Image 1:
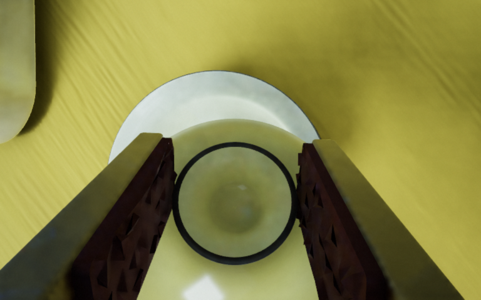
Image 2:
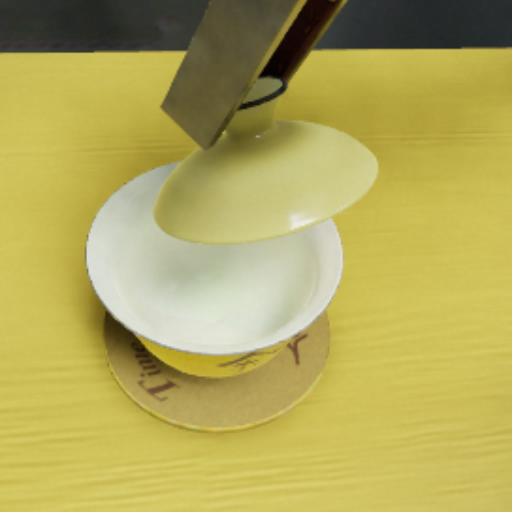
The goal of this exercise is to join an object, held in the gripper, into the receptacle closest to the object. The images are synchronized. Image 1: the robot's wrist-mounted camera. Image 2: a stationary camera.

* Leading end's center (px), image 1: (234, 224)
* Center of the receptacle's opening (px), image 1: (212, 184)
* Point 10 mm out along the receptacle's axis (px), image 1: (206, 187)
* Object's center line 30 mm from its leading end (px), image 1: (235, 199)
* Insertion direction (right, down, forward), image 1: [0.14, 0.00, 0.99]
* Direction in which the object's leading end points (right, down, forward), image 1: [-0.02, 0.41, 0.91]
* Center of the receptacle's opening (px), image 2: (217, 244)
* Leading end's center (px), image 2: (263, 186)
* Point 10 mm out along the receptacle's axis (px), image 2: (217, 225)
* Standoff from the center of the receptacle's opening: 23 mm
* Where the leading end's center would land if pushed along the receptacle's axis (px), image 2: (258, 234)
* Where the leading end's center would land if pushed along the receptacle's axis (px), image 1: (243, 210)

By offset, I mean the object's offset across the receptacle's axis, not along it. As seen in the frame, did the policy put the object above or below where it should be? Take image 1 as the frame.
Below

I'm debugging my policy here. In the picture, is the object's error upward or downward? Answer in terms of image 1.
Downward

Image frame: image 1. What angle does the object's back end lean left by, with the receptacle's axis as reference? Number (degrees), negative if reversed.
-8.4

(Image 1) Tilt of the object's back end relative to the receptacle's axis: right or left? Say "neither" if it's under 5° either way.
Right

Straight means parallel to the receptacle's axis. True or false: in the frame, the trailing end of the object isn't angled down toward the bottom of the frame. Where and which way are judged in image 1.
True

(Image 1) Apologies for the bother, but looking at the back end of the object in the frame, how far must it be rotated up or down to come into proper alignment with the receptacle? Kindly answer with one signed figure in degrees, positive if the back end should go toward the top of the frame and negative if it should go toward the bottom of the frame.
-24.2°
